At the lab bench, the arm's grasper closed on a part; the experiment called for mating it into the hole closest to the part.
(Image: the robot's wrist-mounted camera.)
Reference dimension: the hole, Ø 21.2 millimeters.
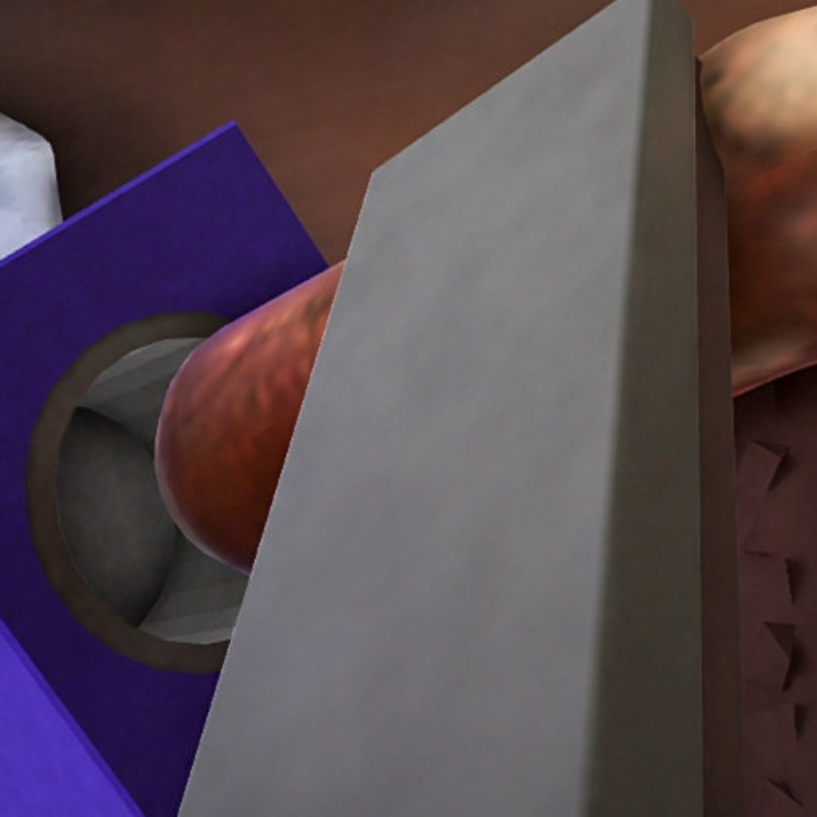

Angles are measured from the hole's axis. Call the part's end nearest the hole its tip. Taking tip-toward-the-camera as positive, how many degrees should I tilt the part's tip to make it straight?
-11 degrees
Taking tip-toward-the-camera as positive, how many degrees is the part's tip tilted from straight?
11 degrees
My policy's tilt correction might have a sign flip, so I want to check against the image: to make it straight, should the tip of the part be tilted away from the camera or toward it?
The tip should be tilted away from the camera.
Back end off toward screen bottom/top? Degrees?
Toward screen top, 6°
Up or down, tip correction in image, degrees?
Up 6°
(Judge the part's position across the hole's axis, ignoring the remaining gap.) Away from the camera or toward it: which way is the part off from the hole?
away
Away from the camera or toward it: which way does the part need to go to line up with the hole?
toward
